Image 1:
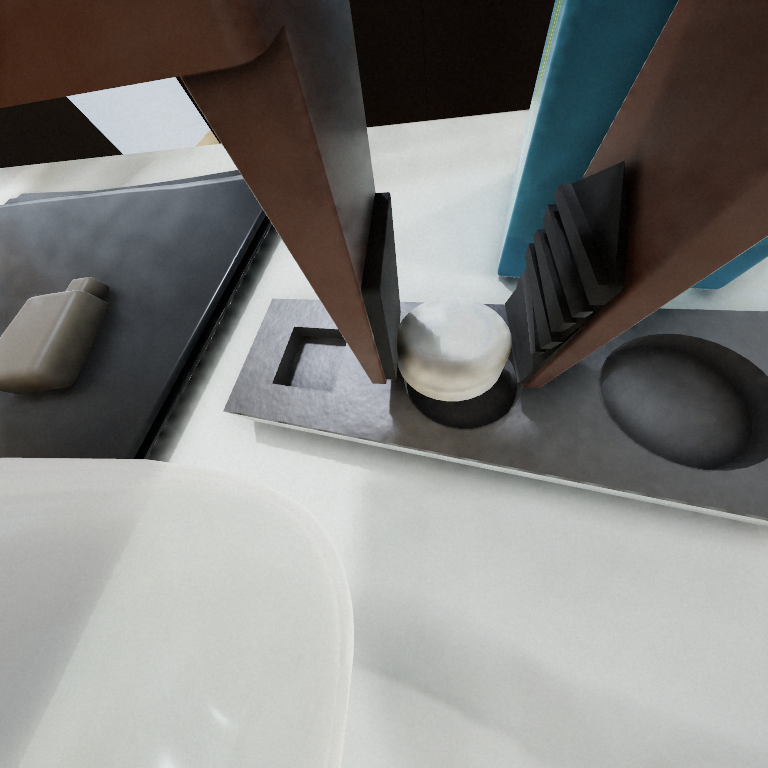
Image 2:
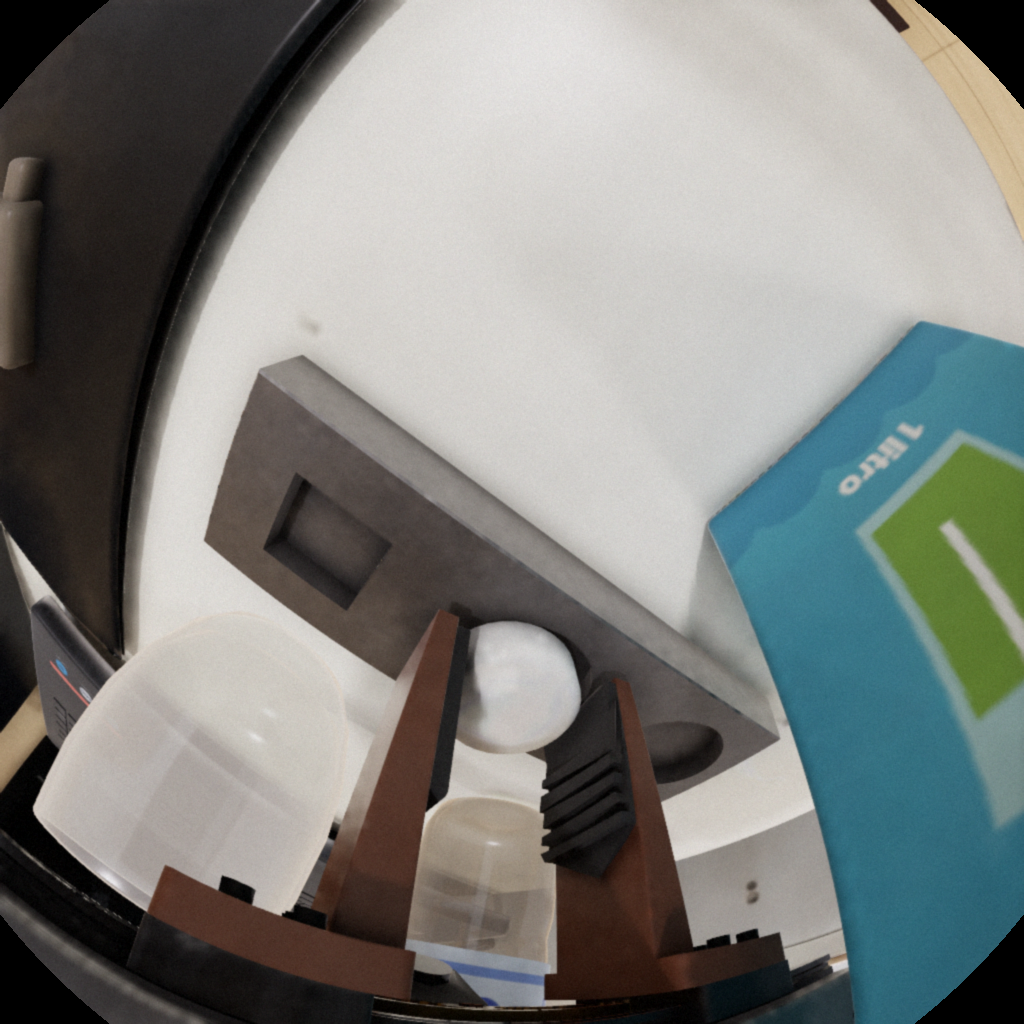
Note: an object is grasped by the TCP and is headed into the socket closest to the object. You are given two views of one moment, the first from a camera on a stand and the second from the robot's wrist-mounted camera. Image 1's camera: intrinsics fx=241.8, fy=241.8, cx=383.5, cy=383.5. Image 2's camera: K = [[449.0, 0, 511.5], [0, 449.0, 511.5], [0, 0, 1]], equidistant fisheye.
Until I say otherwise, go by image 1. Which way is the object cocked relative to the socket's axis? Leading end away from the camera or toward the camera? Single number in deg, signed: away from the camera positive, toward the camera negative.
-13

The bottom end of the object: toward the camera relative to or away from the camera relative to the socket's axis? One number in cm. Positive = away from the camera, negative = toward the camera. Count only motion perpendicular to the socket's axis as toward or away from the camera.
0.3

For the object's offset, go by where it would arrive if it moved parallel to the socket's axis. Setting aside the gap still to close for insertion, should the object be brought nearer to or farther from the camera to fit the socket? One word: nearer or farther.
nearer
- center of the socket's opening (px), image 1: [460, 372]
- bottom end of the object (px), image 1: [447, 358]
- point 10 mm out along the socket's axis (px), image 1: [462, 357]
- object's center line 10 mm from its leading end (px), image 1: [451, 336]
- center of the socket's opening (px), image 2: [516, 677]
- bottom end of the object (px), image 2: [506, 675]
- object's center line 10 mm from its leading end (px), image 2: [508, 705]
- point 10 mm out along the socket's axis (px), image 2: [511, 708]
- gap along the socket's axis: 0.4 cm
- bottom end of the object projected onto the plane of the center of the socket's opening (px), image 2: [508, 663]
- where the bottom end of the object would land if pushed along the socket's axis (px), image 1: [447, 364]

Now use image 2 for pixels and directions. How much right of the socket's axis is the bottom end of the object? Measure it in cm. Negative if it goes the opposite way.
-0.3
